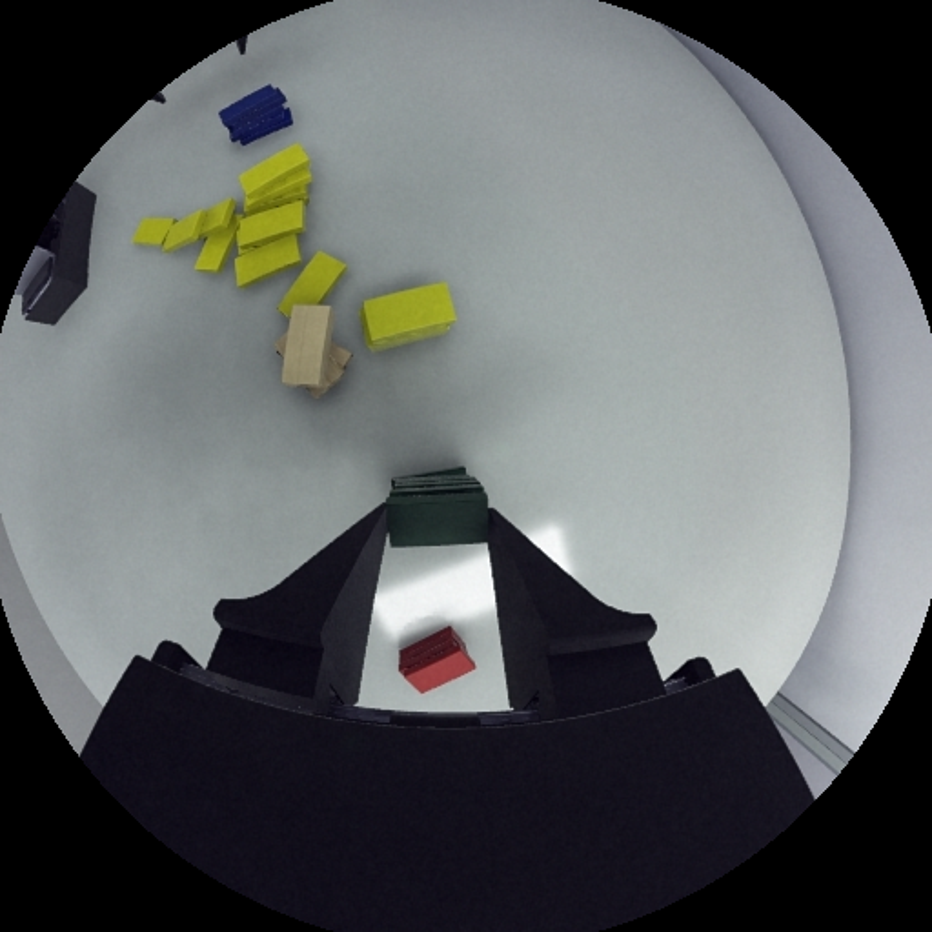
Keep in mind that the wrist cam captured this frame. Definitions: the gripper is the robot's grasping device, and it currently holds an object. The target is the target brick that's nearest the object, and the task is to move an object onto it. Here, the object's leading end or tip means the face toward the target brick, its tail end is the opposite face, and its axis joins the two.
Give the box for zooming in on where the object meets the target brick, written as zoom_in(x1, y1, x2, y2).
zoom_in(300, 420, 510, 630)
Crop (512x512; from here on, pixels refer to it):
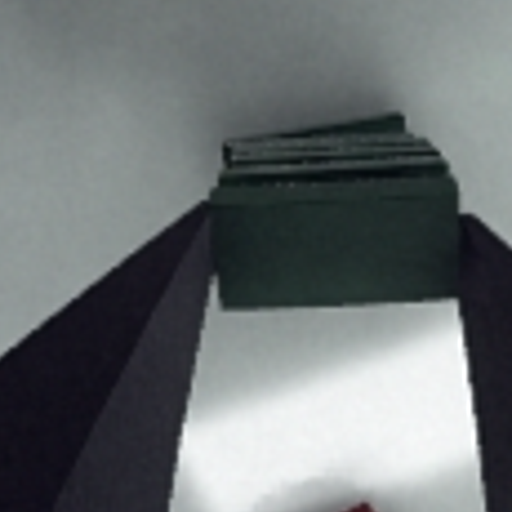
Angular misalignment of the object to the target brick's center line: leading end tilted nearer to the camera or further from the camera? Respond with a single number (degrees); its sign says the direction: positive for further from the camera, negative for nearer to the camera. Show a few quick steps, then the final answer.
If it were straight, the object would be seen about 19° from end-on
It's seen about 30° from end-on
Its tail end leans 30 - 19 = 11° further from the camera, so its leading end points nearer to the camera
Answer: -11
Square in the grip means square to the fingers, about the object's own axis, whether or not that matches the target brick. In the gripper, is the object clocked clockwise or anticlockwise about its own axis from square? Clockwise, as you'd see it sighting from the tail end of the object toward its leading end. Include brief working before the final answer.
Across its leading end, its midline runs from [217, 240] to [456, 228]
Square in the fingers, that would run from [216, 229] to [455, 239]
So it's rolled about 6° anticlockwise
Answer: Anticlockwise
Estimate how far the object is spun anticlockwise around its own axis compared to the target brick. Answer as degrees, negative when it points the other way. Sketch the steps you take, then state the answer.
Across its leading end, its midline runs from [217, 240] to [456, 228]
Matched to the target brick, that would run from [217, 237] to [456, 231]
So it's rolled about 1° anticlockwise
Answer: 1
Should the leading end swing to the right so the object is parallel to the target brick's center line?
No
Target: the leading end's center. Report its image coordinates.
[336, 235]
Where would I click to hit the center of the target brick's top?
[335, 226]
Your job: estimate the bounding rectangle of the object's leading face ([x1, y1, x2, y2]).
[209, 174, 456, 290]
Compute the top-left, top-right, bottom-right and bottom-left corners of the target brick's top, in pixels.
[214, 176], [447, 160], [449, 271], [225, 288]
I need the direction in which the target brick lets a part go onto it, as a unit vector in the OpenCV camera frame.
[-0.17, -0.16, 0.97]
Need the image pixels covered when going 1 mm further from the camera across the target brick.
5.2
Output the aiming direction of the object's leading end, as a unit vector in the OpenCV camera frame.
[-0.06, -0.36, 0.93]
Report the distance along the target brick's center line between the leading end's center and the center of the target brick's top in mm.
Hard to tell from this far: about 3 to 19 mm. A closer look would help.
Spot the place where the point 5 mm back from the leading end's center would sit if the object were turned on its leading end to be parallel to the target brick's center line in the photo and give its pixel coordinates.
[338, 244]
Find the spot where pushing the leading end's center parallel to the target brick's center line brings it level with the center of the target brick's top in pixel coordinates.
[333, 223]
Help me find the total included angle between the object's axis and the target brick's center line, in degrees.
13 degrees
